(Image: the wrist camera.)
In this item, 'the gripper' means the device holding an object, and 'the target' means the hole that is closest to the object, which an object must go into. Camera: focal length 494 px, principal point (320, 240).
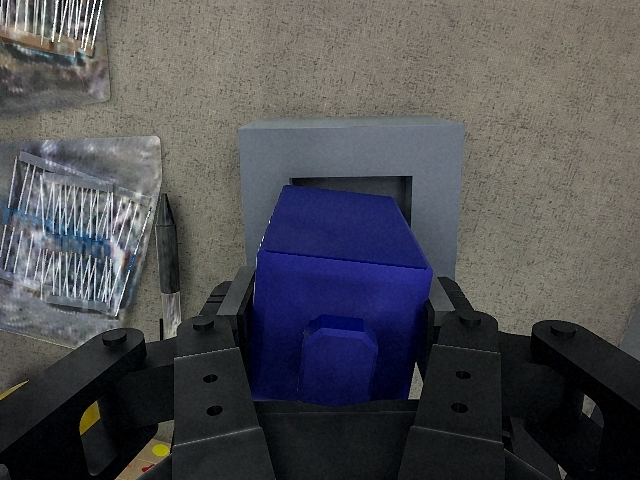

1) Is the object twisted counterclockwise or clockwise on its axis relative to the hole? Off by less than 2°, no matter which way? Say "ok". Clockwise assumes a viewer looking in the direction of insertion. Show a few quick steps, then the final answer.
Across its leading end, its midline runs from (278, 236) to (385, 248)
Matched to the hole, that would run from (278, 243) to (386, 241)
So it's rolled about 8° clockwise
So: Clockwise
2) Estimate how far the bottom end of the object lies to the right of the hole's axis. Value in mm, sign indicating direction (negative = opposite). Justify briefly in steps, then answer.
Leading end at (332, 242), hole at (350, 235)
Gap along the axis ≈ 2.4 mm
Pushed straight in, it lands at (332, 241)
Its miss has a component of 19.3 px left
Scale that way ≈ 2.42 px/mm
Offset = 19.3 / 2.42 = 8.0 mm
So: -8.0
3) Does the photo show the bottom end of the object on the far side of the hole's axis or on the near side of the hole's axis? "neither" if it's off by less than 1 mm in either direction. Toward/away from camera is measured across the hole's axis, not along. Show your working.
Leading end at (332, 242), hole at (350, 235)
Gap along the axis ≈ 2.4 mm
Pushed straight in, it lands at (332, 241)
Its miss has a component of 3.2 px to the far side
Scale that way ≈ 2.32 px/mm
Offset = 3.2 / 2.32 = 1.4 mm
So: Far side
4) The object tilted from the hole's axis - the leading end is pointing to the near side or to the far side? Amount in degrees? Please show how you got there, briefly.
If it were straight, the object would be seen about 17° from end-on
It's seen about 19° from end-on
Its rear end leans 19 - 17 = 2° to the far side, so its leading end points to the near side
So: Near side, 2°
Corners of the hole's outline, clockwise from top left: (288, 177), (412, 174), (409, 290), (293, 292)
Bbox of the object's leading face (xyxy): [273, 183, 394, 297]
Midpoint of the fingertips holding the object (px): (335, 298)
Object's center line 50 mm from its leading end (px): (333, 294)
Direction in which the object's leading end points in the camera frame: [0.01, -0.32, 0.95]
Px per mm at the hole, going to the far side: 2.3
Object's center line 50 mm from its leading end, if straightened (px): (334, 289)
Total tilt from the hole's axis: 2°
